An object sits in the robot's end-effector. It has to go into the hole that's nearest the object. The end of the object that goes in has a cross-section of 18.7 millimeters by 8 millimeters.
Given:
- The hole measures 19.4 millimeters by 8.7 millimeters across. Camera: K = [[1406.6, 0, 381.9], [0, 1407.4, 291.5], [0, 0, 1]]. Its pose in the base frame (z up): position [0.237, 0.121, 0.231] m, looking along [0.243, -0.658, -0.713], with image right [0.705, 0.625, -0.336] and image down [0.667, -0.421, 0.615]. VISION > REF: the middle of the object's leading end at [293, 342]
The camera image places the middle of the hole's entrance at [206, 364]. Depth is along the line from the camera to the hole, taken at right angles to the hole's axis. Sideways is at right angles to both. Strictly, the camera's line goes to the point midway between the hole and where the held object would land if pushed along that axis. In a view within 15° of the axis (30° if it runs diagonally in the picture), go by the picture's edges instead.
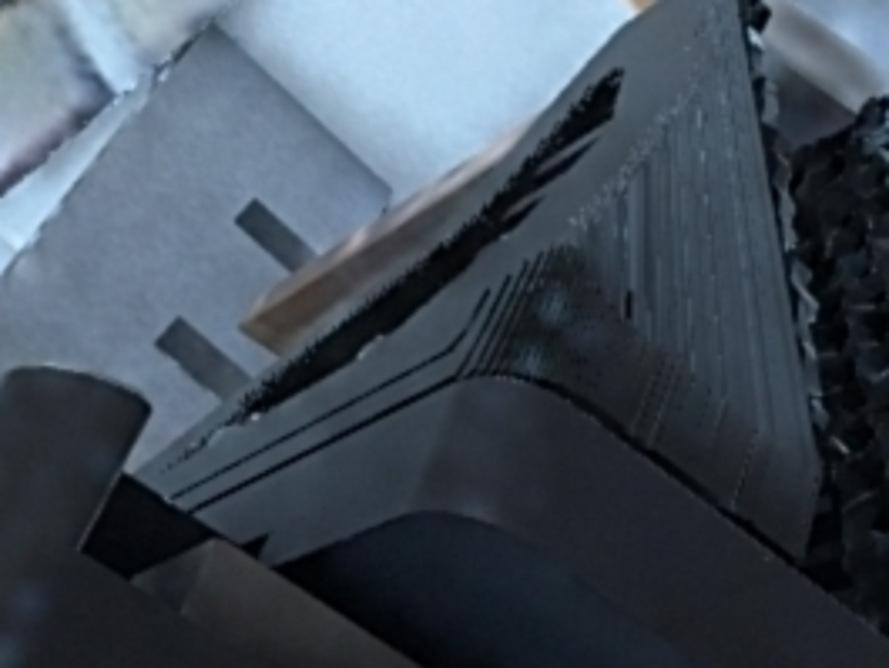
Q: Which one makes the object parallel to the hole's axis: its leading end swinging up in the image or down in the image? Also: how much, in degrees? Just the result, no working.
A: down, 2°
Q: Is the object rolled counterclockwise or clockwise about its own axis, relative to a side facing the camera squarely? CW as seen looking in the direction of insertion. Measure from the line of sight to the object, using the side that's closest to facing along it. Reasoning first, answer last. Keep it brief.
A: Across its leading end, its midline runs from [245, 309] to [340, 374]
Square to the camera, that would run from [264, 290] to [323, 394]
So it's rolled about 30° counterclockwise
So: counterclockwise
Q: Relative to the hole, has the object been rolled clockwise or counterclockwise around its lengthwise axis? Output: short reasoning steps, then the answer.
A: Across its leading end, its midline runs from [245, 309] to [340, 374]
Matched to the hole, that would run from [248, 304] to [338, 379]
So it's rolled about 6° counterclockwise
So: counterclockwise
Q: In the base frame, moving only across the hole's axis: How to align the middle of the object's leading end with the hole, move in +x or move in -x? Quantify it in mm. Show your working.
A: Move down in the image ≈ -5.1 mm, along [0.95, 0.00, 0.30]
Move away from the camera ≈ 2.7 mm, along [0.30, 0.00, -0.95]
x: -5.1 × 0.95 + 2.7 × 0.3 = -4.0 mm
So: -x, 4.0 mm
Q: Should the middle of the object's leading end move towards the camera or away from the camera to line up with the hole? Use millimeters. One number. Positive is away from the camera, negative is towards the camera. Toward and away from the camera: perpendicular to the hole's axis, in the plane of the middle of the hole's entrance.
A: 2.7
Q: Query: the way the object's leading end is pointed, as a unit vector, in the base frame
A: [0.03, -0.98, -0.21]
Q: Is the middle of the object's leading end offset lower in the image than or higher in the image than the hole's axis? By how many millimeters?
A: lower, 5.1 mm
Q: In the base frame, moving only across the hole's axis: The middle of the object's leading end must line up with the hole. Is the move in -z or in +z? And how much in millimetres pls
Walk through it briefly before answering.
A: Move down in the image ≈ -5.1 mm, along [0.95, 0.00, 0.30]
Move away from the camera ≈ 2.7 mm, along [0.30, 0.00, -0.95]
z: -5.1 × 0.3 + 2.7 × -0.95 = -4.1 mm
So: -z, 4.1 mm
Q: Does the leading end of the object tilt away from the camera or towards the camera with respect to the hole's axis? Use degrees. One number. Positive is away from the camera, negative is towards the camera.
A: 12
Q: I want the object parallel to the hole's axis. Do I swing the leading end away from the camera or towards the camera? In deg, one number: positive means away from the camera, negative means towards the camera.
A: -12
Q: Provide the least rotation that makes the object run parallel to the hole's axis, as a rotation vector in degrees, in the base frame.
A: [-12, 0, -2]
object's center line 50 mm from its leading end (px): [478, 235]
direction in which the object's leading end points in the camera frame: [-0.52, 0.30, 0.80]
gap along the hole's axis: 22.8 mm
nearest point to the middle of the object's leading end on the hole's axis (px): [285, 308]
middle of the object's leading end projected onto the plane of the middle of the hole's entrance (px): [214, 396]
